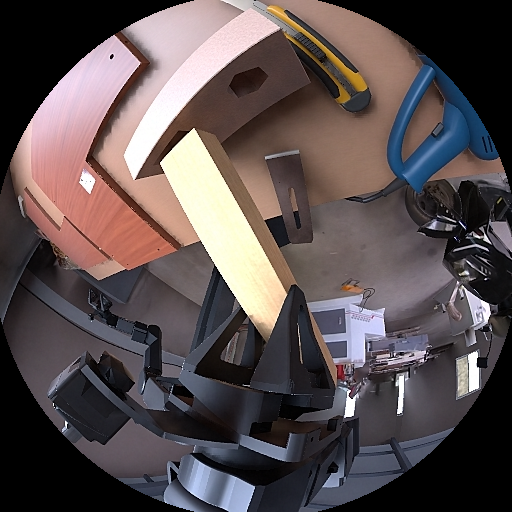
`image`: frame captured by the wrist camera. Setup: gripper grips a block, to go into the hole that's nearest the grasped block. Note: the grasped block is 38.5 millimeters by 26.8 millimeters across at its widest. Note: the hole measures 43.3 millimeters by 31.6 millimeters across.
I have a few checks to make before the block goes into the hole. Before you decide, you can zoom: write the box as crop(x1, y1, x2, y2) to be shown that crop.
crop(0, 30, 280, 310)
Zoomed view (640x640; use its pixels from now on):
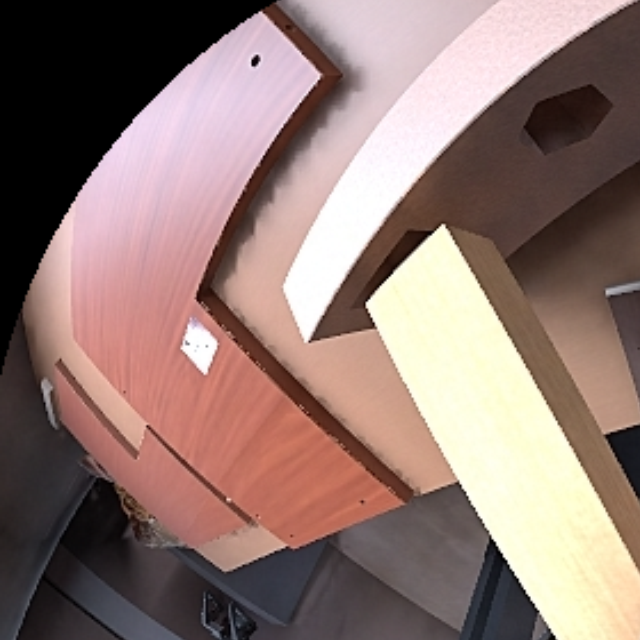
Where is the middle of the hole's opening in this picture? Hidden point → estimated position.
(408,270)
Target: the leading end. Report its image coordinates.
(427,268)
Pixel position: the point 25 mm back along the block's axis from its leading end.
(459,327)
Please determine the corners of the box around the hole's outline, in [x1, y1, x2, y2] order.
[349, 229, 472, 309]
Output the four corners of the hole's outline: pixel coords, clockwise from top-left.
(408,229), (472,234), (409,301), (349,309)
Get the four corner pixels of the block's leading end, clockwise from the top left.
(443,222), (491,238), (416,304), (364,303)
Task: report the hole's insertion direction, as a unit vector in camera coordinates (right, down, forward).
[-0.48, -0.85, -0.22]
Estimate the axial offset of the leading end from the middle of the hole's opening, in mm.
11.9
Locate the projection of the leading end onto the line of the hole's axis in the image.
(421,294)
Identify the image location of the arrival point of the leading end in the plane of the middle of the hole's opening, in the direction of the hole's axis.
(413,243)
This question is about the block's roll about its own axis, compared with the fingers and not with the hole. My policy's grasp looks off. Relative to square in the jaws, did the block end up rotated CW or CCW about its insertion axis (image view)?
CW
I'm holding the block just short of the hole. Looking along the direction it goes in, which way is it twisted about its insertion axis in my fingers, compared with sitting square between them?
Clockwise
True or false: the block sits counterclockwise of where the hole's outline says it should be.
False.
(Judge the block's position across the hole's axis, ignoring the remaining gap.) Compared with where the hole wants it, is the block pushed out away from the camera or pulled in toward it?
Pulled in
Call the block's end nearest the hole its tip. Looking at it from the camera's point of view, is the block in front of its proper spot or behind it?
front
